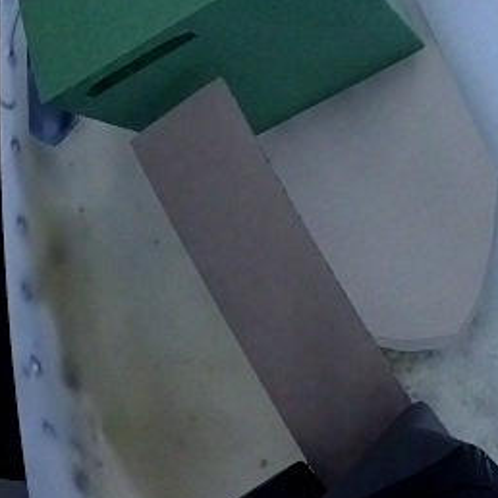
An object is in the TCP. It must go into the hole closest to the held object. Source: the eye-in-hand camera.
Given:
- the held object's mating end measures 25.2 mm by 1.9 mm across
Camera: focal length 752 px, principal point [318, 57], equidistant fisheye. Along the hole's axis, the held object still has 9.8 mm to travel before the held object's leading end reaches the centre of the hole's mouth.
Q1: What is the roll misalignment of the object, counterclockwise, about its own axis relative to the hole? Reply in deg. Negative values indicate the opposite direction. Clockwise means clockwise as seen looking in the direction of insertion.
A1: -1

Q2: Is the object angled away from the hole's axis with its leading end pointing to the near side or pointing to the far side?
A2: near side

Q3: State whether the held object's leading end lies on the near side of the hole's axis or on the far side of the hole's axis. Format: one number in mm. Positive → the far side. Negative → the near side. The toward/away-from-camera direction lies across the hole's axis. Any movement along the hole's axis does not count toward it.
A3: 5.5
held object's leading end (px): [174, 109]
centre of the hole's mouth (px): [137, 65]
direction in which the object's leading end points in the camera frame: [-0.50, -0.81, 0.30]
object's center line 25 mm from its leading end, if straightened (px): [211, 220]
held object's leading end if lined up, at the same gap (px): [150, 106]
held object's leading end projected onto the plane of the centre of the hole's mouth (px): [160, 69]
